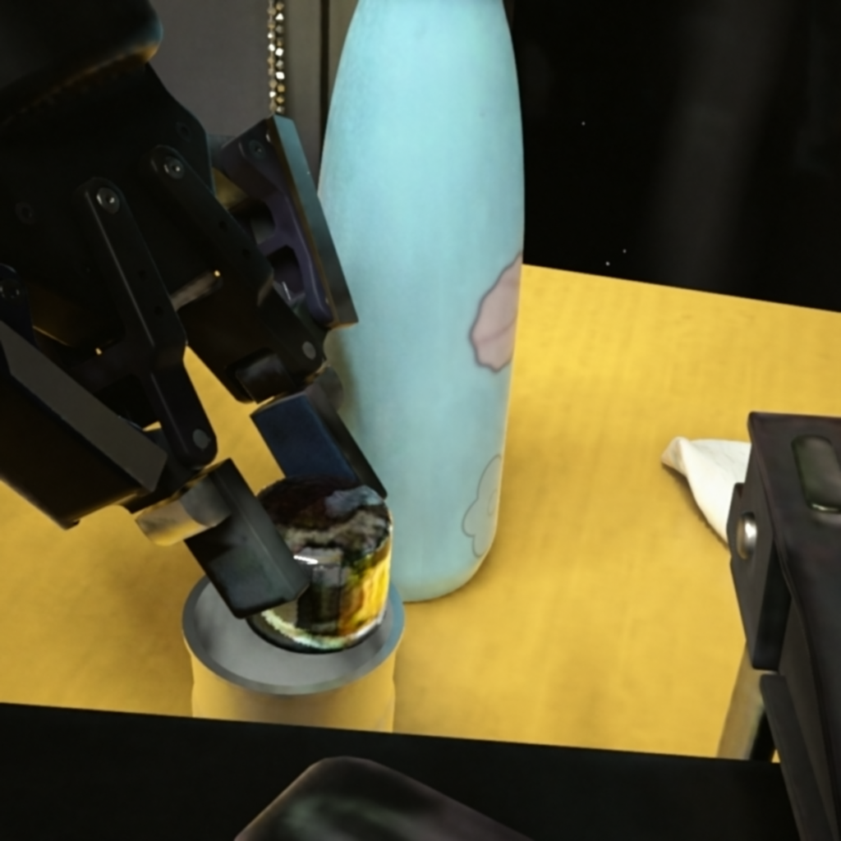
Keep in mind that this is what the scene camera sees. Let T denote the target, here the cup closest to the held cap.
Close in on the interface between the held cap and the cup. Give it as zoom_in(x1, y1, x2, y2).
zoom_in(170, 440, 560, 830)
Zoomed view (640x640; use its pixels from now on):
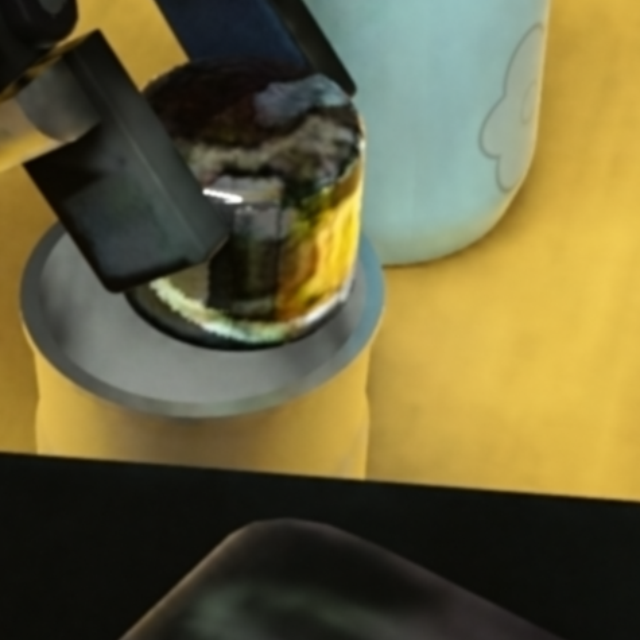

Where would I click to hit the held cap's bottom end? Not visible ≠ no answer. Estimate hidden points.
(237, 273)

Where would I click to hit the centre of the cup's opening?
(203, 289)

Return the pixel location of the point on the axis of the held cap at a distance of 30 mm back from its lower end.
(239, 122)

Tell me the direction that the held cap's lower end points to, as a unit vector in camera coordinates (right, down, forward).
[-0.05, 0.83, 0.55]

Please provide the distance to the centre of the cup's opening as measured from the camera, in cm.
35.8 cm

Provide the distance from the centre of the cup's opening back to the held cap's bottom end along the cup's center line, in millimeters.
2.7 mm

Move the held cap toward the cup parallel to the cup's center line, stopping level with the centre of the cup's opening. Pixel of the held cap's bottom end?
(237, 285)

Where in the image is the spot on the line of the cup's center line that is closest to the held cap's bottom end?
(203, 276)

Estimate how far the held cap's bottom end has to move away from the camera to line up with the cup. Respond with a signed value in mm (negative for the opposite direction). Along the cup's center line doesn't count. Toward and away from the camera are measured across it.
-0.8

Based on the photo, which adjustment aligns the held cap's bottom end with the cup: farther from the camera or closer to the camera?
Closer

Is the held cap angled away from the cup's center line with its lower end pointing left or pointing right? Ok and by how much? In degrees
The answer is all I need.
Left, 0.4°

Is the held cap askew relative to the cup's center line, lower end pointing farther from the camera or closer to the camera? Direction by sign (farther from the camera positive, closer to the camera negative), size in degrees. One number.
-0.5
